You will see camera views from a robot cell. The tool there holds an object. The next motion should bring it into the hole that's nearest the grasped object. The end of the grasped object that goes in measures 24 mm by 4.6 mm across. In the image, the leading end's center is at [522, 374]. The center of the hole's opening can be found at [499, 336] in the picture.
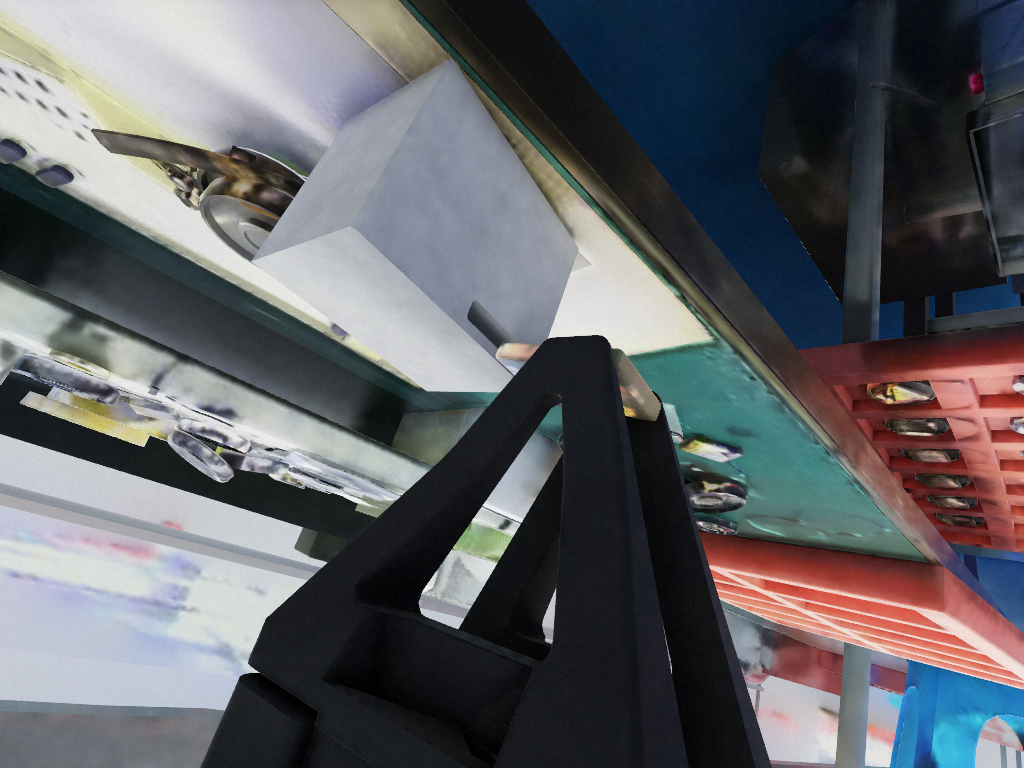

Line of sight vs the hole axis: 50 degrees
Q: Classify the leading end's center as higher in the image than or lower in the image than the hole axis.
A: Lower
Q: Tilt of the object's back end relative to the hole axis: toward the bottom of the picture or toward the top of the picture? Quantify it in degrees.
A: Down, 5 degrees
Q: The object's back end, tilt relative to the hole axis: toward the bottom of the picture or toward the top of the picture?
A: Down
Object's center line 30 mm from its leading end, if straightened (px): [630, 372]
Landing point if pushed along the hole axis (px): [504, 374]
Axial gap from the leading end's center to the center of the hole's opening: 0.62 cm
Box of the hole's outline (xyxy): [465, 297, 528, 371]
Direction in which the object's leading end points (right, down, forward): [-0.74, -0.10, 0.67]
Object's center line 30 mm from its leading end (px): [627, 385]
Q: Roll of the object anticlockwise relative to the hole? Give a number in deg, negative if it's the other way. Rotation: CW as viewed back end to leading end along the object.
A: 0
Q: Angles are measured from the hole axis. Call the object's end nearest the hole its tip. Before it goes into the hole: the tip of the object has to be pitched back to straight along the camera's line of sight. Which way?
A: Toward the lens
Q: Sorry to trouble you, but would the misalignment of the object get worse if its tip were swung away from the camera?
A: Yes
